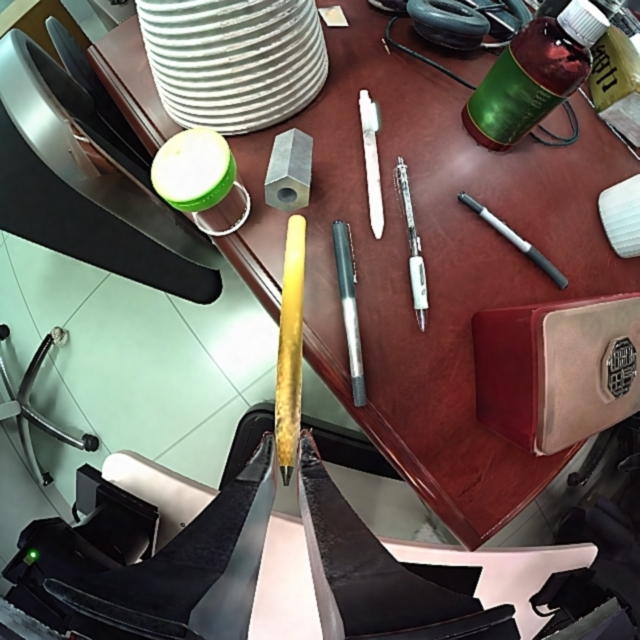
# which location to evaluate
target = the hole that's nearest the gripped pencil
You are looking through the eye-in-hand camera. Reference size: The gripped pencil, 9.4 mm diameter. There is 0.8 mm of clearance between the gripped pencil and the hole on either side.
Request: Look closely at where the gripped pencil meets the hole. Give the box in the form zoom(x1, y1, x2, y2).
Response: zoom(230, 160, 360, 290)
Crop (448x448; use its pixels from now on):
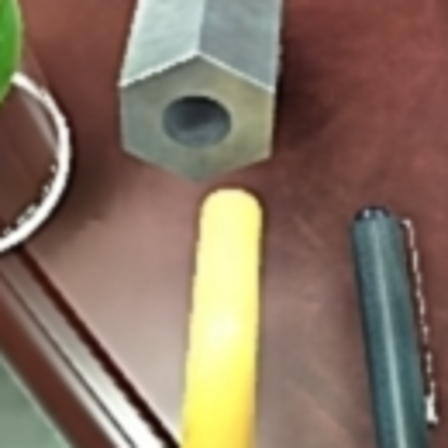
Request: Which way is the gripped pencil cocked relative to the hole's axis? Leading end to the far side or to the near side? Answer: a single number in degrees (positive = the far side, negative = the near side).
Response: 8.7
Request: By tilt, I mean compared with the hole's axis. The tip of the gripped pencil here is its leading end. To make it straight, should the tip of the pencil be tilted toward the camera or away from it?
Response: The tip should be tilted 8.7° toward the camera.
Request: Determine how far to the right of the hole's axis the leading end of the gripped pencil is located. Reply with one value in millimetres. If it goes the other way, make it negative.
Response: 7.0
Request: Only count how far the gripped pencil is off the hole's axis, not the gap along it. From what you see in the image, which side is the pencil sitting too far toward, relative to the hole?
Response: The right
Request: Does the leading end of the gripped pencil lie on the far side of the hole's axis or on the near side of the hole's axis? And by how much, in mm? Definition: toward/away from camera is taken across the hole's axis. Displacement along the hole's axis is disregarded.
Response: far side, 14.1 mm
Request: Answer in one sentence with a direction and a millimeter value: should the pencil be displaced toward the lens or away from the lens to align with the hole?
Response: It should be displaced 14.1 mm toward the lens.
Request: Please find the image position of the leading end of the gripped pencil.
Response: (231, 213)
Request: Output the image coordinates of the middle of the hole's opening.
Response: (196, 122)
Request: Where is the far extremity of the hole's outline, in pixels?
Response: (194, 147)
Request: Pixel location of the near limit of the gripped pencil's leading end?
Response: (234, 189)
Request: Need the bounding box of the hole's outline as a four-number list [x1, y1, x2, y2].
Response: [161, 95, 231, 147]
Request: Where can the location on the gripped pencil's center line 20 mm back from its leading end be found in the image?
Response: (226, 292)
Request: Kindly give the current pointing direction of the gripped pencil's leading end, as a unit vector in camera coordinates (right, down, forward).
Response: [-0.01, -0.81, 0.58]
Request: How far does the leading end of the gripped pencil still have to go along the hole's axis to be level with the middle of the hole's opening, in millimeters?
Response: 5.5 mm
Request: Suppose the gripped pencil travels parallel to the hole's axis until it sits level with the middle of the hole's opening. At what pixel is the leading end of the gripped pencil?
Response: (233, 189)
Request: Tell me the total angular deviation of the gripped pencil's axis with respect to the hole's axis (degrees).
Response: 8.7°
